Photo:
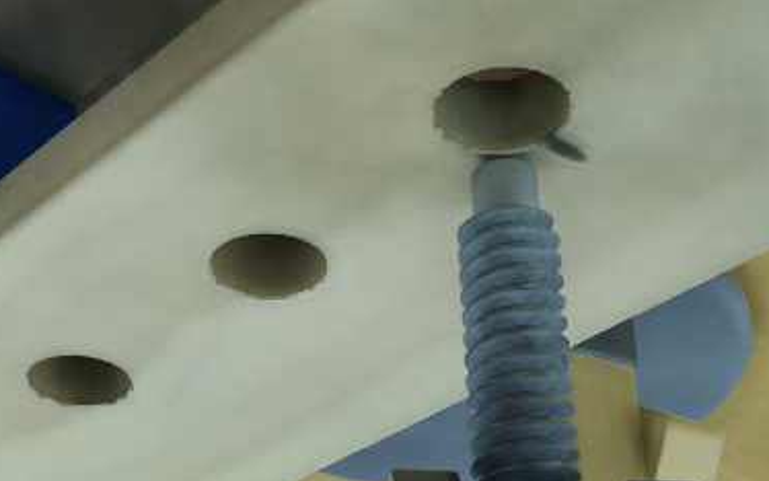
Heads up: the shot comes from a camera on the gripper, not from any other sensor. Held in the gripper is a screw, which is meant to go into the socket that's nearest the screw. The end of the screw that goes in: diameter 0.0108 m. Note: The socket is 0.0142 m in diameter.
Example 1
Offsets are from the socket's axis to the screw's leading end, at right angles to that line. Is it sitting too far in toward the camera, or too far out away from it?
Too far out away from it
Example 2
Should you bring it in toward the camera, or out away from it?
In toward the camera
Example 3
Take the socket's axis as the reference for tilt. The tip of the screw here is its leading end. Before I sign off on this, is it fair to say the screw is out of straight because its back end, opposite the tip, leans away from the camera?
Yes
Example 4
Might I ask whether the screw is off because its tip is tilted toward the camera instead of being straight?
Yes
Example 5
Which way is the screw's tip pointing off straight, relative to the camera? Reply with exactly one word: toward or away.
toward
